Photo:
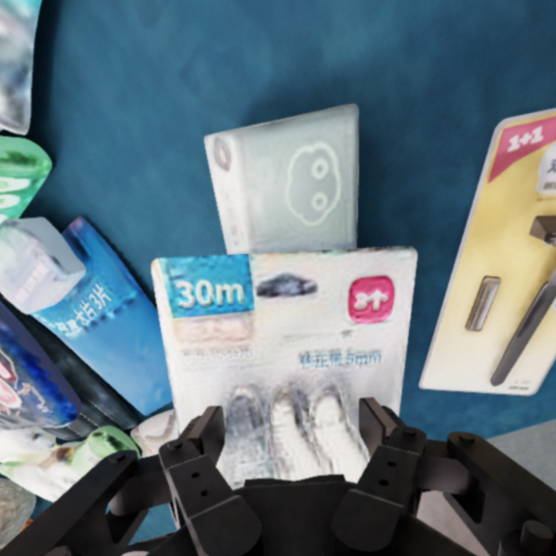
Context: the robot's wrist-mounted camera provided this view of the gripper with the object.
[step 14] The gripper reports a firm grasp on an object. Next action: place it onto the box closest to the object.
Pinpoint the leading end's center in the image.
(292, 417)

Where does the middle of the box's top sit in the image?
(300, 369)

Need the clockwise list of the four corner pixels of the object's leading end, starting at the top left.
(149, 258), (415, 246), (396, 534), (197, 546)

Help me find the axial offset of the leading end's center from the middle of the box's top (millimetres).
49.5 mm

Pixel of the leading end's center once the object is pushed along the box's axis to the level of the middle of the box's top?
(299, 370)

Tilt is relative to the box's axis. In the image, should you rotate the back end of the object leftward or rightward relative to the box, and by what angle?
Leftward, 6°

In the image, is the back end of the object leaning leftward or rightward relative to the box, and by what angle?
Rightward, 6°

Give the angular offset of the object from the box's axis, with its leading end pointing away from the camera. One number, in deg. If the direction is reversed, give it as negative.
18

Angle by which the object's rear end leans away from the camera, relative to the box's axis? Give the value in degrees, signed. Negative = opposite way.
-18

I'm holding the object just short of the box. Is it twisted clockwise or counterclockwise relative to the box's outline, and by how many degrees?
Clockwise, 2 degrees.

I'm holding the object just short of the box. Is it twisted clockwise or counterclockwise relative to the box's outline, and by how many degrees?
Clockwise, 2 degrees.
